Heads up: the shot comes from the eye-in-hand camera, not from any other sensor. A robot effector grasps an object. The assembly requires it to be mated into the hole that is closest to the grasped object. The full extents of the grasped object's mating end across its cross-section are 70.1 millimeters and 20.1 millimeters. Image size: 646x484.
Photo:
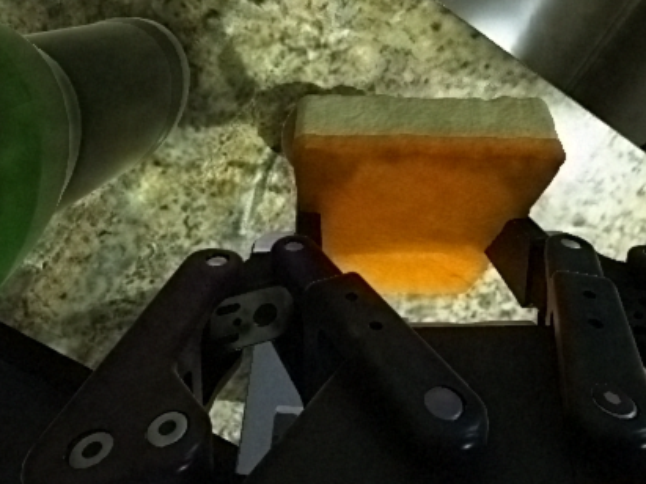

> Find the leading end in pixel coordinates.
(386, 271)
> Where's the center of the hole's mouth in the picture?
(338, 431)
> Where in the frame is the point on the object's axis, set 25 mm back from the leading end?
(392, 251)
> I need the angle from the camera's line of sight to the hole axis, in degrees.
22
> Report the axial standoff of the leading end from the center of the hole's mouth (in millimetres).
118.8
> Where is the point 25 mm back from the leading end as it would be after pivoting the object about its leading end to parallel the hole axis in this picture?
(398, 234)
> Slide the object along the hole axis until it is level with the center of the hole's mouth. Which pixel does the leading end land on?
(347, 398)
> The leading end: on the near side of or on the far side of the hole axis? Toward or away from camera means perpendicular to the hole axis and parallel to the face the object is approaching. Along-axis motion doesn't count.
Far side
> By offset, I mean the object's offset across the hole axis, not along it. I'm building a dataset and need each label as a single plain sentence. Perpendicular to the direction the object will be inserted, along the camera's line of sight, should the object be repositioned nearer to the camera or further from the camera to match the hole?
It should be repositioned nearer to the camera.
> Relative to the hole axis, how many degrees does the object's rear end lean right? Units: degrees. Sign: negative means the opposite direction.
-1
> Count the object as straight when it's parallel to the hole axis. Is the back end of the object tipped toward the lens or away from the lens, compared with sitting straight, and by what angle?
Toward the lens, 19°
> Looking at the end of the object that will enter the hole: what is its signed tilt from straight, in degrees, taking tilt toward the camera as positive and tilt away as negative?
-19°
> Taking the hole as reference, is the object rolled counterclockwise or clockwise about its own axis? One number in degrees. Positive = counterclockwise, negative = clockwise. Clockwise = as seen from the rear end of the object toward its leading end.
-1
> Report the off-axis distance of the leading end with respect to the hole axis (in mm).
17.9
